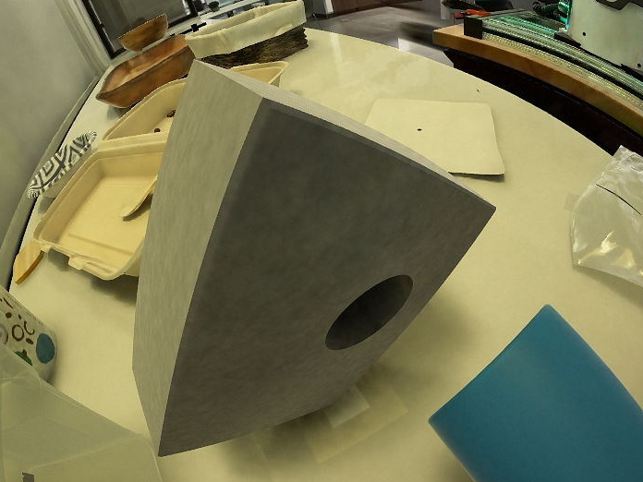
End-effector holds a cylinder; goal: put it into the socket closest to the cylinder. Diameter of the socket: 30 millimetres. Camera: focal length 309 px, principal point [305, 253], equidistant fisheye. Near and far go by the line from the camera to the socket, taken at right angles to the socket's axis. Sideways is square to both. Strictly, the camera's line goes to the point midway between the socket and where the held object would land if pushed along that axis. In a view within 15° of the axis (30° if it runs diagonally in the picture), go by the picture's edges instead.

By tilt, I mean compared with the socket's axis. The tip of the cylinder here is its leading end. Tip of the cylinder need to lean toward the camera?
Yes
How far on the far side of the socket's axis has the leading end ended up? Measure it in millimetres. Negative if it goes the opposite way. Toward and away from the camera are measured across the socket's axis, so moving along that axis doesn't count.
-23.9
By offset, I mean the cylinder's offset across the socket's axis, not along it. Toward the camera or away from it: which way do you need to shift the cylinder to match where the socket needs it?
Away
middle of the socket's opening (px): [371, 315]
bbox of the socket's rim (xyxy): [325, 274, 412, 350]
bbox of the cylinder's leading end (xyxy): [425, 301, 547, 420]
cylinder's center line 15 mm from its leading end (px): [542, 425]
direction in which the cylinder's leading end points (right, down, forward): [-0.48, -0.61, 0.63]
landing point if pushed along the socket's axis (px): [383, 250]
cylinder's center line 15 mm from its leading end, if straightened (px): [541, 425]
